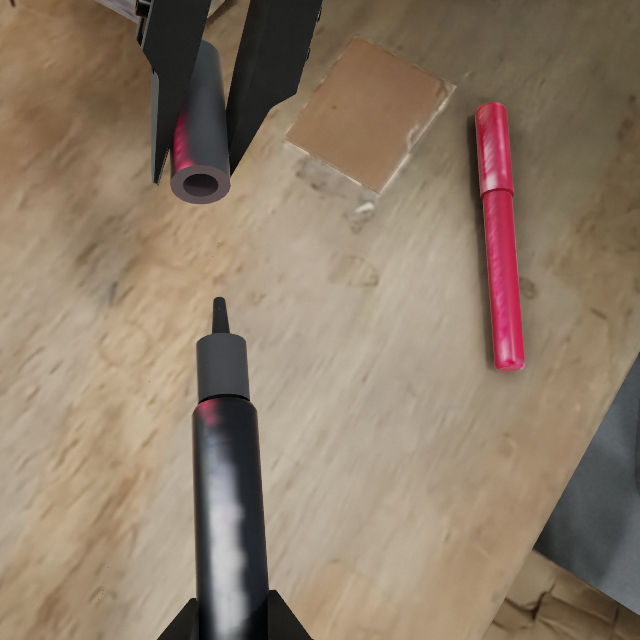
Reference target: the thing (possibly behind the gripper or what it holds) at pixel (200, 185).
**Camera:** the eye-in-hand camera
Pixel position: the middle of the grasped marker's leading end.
(219, 299)
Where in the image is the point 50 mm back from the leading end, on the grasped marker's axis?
(228, 504)
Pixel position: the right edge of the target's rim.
(218, 184)
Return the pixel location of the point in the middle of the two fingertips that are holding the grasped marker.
(234, 596)
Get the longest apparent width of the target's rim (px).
35 px
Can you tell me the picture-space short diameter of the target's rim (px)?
23 px
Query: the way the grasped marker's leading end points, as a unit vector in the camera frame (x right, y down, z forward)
[-0.11, -0.87, 0.48]
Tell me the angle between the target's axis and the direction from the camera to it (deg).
50 degrees
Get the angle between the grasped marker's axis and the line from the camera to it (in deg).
59 degrees
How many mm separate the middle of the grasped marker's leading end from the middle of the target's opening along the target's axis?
32.6 mm
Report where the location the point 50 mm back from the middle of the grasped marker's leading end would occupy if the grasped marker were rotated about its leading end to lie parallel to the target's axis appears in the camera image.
(230, 504)
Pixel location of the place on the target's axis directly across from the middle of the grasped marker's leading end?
(205, 292)
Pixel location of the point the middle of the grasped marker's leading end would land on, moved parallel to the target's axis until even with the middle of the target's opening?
(213, 193)
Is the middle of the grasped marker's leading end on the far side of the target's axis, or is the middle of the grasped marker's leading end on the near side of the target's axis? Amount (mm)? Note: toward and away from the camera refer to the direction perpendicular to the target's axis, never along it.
Far side, 3.4 mm
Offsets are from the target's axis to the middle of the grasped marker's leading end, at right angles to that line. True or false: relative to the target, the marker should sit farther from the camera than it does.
False
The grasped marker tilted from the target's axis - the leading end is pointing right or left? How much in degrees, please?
0 degrees
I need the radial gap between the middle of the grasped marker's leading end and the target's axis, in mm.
4.6 mm
